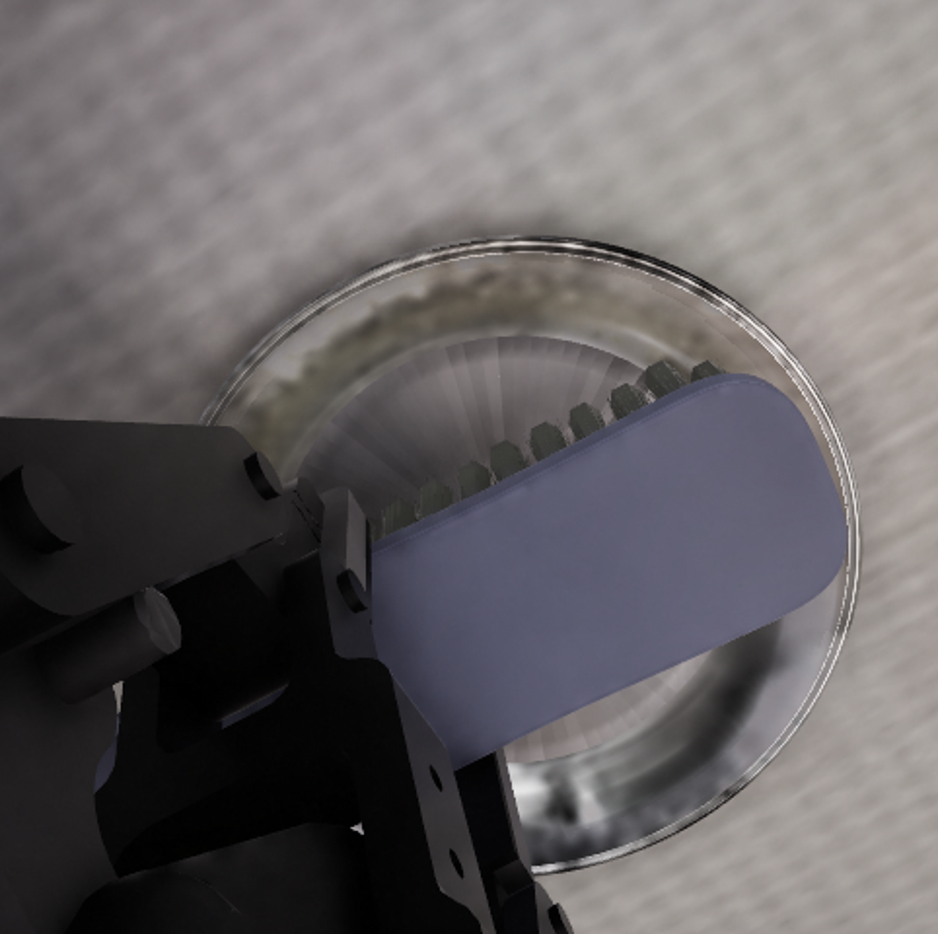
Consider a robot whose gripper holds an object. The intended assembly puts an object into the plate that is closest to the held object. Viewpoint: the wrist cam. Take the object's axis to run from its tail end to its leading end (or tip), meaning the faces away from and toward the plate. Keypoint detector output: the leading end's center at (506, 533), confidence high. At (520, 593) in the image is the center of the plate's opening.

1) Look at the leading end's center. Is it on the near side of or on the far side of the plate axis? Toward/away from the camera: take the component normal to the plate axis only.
Near side

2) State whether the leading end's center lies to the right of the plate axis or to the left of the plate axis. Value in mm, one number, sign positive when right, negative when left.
-0.2
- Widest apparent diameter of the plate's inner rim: 677 px
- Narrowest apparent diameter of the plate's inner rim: 606 px
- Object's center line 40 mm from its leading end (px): (531, 648)
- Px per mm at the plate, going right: 5.2
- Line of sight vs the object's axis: 24°
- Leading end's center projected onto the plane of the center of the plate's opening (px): (499, 503)
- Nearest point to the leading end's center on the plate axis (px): (528, 628)
